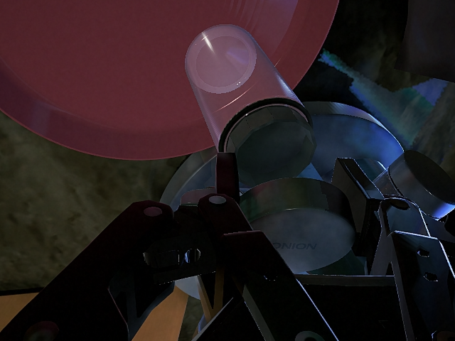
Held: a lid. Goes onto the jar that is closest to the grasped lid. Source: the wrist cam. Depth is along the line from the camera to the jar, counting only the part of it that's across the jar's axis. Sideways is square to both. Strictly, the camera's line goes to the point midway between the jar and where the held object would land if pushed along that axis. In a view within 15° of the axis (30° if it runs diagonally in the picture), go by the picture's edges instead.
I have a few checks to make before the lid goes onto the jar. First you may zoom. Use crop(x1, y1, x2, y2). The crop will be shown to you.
crop(190, 70, 440, 320)
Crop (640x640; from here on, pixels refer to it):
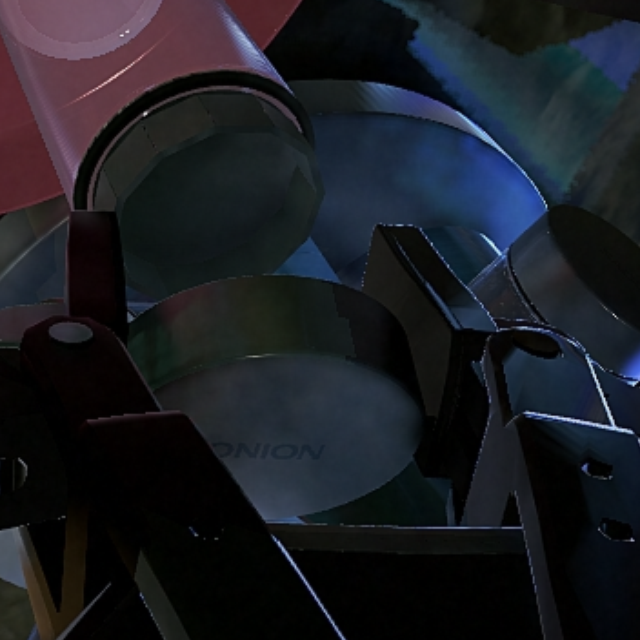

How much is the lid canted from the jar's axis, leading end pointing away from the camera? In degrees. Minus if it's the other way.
-1

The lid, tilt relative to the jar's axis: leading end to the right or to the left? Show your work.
Leading end at (253, 371)
10 mm back along its center line: (261, 431)
If it were straight, that would be at (280, 424)
The difference has a component of 20.5 px to the left
At about 7.36 px/mm, that's 20.5 / 7.36 = 2.8 mm
Its tail end leans asin(2.8 / 10) = 16° that way, so its leading end points to the right
=> Right
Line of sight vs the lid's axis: 56 degrees
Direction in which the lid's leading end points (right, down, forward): [-0.02, -0.76, 0.65]
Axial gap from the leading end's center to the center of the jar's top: 31.0 mm
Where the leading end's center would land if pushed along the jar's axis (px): (183, 234)
